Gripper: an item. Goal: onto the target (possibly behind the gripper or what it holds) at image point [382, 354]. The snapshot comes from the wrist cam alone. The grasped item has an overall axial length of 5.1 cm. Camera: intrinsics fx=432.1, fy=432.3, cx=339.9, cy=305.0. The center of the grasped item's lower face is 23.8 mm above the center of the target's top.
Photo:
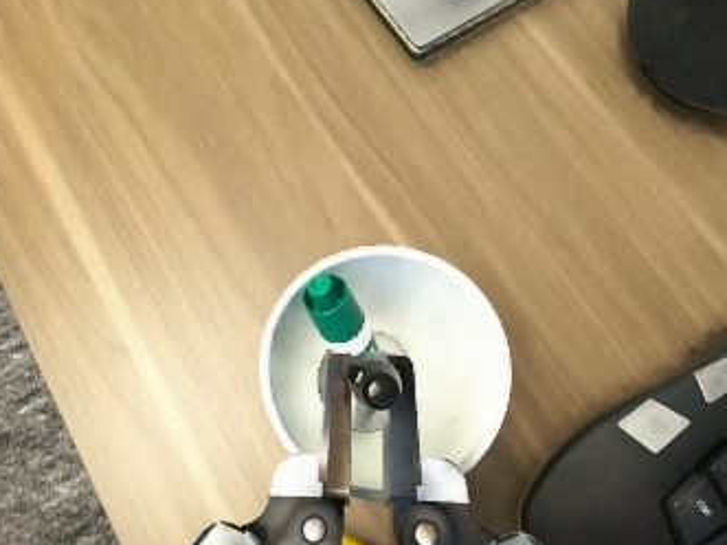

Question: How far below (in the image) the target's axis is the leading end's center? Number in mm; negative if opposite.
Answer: 8
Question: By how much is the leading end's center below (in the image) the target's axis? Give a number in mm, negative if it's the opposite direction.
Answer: 8
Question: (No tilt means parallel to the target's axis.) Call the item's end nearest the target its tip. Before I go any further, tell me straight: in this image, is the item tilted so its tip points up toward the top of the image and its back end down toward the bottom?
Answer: Yes
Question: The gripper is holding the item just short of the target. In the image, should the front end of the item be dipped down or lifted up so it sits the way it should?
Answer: down
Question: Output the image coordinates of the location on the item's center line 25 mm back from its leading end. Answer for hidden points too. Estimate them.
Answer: (372, 379)
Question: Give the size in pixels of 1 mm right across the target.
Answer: 2.8
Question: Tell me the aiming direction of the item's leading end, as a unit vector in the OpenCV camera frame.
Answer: [0.02, 0.08, 1.00]
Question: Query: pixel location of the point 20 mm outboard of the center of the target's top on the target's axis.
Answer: (388, 348)
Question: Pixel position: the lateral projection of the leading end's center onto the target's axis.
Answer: (389, 346)
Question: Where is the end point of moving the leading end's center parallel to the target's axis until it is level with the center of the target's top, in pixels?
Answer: (363, 376)
